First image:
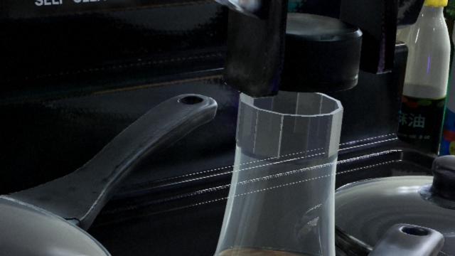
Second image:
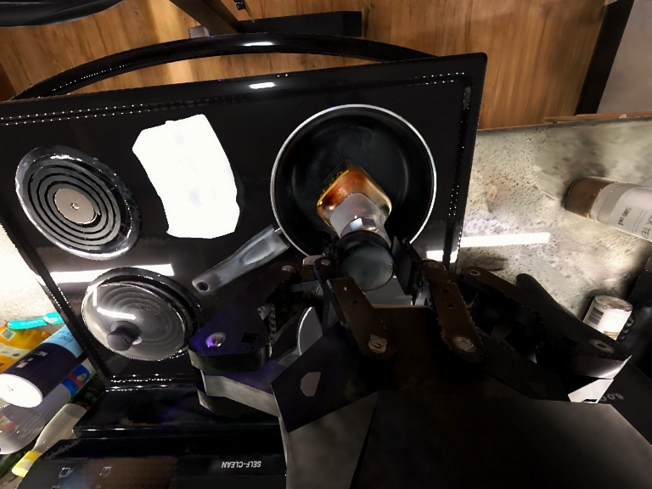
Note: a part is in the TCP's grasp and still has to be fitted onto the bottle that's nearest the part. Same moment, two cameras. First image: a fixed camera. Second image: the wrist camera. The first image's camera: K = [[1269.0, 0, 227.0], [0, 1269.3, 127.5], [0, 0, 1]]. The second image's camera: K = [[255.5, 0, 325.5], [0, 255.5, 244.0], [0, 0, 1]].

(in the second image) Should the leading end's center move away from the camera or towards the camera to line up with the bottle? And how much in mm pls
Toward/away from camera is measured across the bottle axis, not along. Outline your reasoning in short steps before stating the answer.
The second image: leading end at (362, 254), bottle at (366, 247)
The first image: leading end at (296, 81), bottle at (291, 101)
Let g be the gap along the axis, d the offset away from the second image's camera, and s the offset to the right in the second image
s ≈ -4.2 mm
In the second image it looks 4.0 mm out along the axis: 0.45 g + 0.89 d + 0.02 s = 4.0
In the first image it looks 6.8 mm out along the axis: 0.96 g + 0.14 d - 0.22 s = 6.8
Solving: g = 5.9 mm, d = 1.6 mm
So: Towards, 1.6 mm
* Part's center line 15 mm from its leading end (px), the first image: (300, 37)
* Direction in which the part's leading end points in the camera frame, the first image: [-0.07, 0.95, 0.29]
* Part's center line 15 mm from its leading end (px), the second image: (364, 265)
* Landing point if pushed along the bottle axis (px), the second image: (361, 251)
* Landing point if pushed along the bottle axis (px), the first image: (294, 98)
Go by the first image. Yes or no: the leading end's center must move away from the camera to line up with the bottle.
No
